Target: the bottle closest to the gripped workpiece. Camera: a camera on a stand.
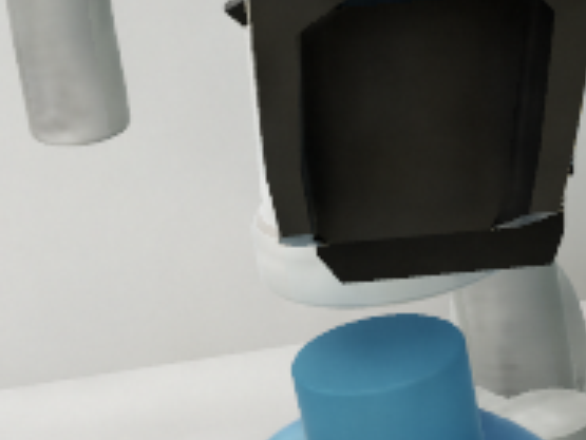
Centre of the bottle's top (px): (376, 348)
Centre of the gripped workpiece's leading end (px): (394, 255)
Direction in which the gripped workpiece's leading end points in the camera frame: [0.19, 0.93, 0.30]
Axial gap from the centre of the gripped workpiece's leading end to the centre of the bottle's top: 0.4 cm
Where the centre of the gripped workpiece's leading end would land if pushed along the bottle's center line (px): (401, 294)
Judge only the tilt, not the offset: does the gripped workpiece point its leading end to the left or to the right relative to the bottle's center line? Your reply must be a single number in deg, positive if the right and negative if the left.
-1
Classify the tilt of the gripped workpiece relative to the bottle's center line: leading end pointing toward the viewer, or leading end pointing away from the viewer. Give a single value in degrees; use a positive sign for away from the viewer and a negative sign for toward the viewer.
-1
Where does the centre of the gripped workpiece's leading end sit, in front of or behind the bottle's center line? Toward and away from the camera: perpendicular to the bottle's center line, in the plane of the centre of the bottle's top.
Behind
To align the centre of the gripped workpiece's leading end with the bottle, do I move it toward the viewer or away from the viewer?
Toward
